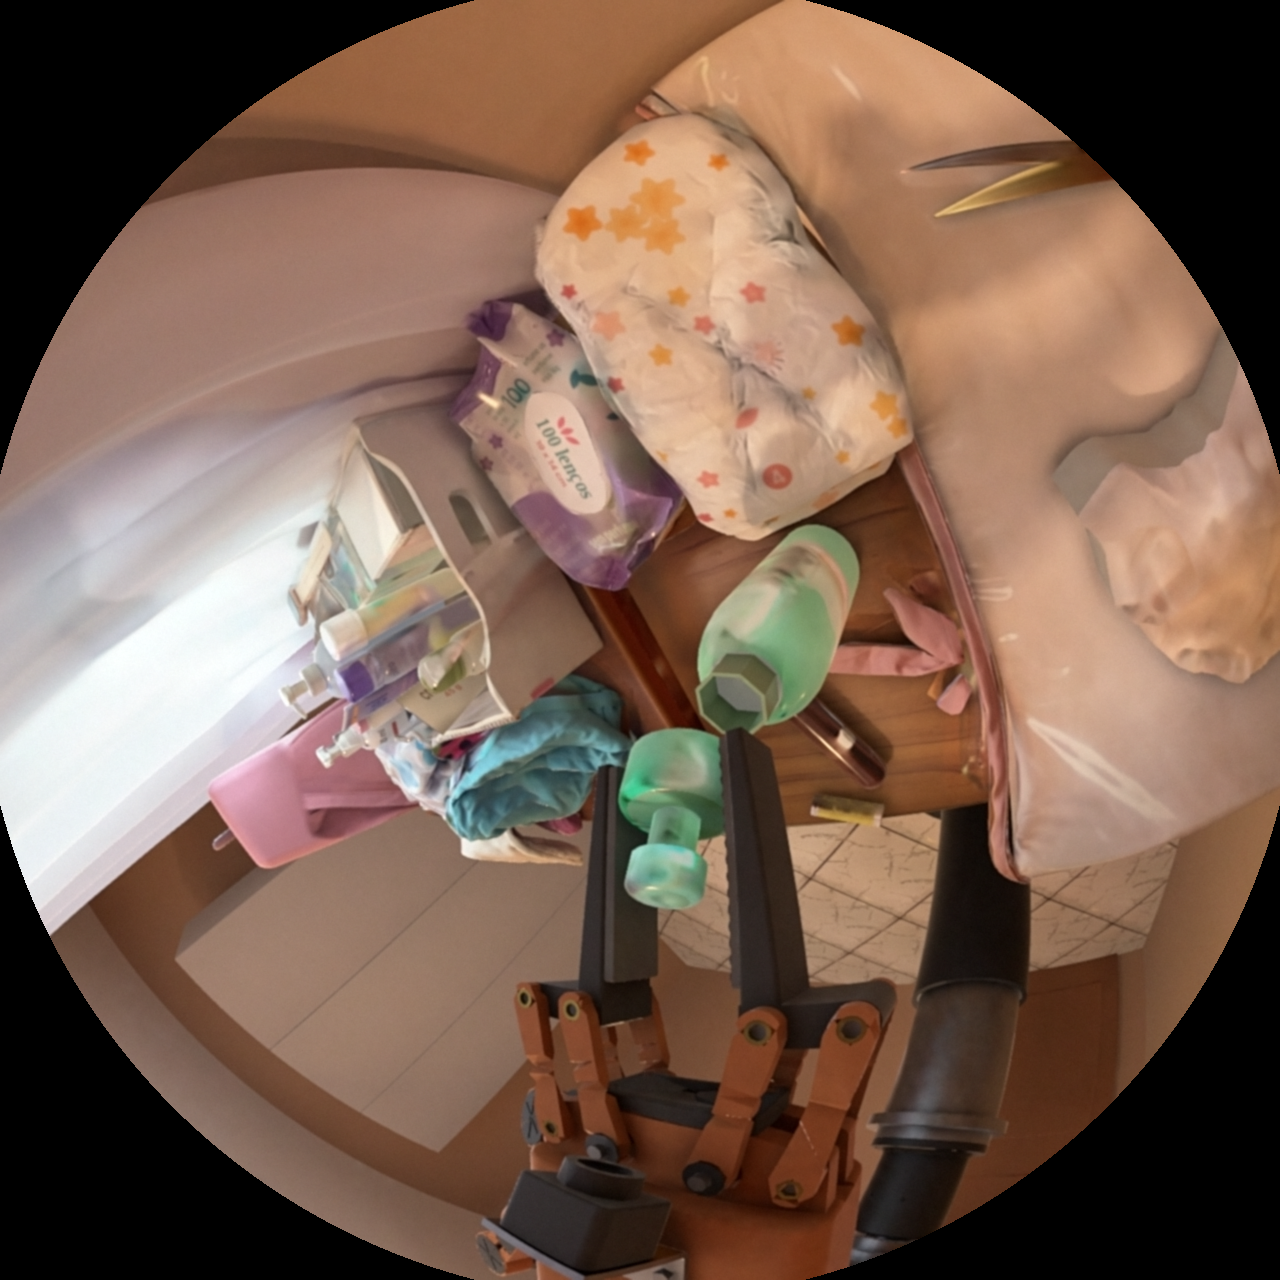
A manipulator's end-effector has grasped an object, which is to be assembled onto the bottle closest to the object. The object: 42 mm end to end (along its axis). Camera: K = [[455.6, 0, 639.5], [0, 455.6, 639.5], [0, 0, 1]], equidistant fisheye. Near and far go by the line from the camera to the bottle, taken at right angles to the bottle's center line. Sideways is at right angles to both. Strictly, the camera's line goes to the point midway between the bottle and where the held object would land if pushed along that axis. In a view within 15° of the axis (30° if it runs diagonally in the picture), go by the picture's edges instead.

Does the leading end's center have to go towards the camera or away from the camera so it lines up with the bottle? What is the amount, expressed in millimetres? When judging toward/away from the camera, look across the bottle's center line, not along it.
away, 2.1 mm
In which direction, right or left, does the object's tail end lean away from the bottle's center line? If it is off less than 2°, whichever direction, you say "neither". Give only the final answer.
right
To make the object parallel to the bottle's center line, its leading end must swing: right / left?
right
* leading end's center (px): (686,764)
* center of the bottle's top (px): (730,705)
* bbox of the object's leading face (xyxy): [630, 727, 743, 794]
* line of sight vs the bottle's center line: 41°
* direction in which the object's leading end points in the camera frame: [0.20, -0.62, 0.76]
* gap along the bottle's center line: 35.3 mm
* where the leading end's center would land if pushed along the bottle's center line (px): (731,700)
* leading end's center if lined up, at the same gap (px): (685,769)
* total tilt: 21°
